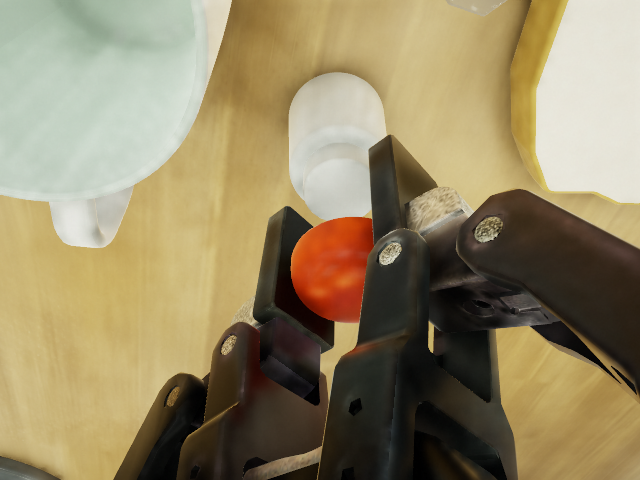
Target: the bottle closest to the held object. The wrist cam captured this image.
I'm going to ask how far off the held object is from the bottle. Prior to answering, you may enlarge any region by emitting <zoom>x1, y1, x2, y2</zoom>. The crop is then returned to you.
<zoom>240, 140, 500, 400</zoom>
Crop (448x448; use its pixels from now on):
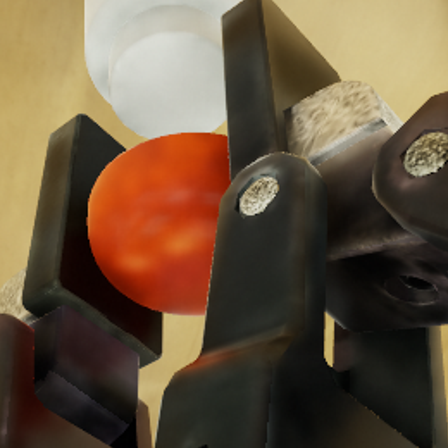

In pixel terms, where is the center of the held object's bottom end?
(194, 209)

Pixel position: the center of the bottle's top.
(173, 91)

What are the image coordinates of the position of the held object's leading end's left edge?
(89, 213)

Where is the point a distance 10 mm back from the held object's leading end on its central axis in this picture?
(195, 263)

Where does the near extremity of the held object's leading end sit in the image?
(188, 129)

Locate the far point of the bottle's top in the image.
(177, 145)

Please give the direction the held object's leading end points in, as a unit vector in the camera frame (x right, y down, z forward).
[0.03, -0.69, 0.73]

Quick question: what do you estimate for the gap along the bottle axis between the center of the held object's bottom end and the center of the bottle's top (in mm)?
29 mm

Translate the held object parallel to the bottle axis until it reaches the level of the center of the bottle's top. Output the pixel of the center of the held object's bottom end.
(184, 97)

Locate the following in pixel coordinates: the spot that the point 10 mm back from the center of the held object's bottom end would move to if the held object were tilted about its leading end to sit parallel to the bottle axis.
(198, 258)

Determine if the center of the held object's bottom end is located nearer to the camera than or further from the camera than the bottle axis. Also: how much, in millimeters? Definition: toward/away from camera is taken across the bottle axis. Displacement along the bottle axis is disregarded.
further, 1 mm

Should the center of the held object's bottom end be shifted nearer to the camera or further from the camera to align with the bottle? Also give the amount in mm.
nearer, 1 mm

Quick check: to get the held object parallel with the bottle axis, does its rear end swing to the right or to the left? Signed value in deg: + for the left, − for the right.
-2

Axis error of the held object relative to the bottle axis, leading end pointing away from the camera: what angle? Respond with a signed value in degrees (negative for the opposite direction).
-5

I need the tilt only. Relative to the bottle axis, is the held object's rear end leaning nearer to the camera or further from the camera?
further

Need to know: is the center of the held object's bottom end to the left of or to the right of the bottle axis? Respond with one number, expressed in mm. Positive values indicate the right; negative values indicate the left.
2

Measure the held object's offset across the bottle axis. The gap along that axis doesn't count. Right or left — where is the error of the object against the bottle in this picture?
Right

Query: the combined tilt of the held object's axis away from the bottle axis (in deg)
6 degrees
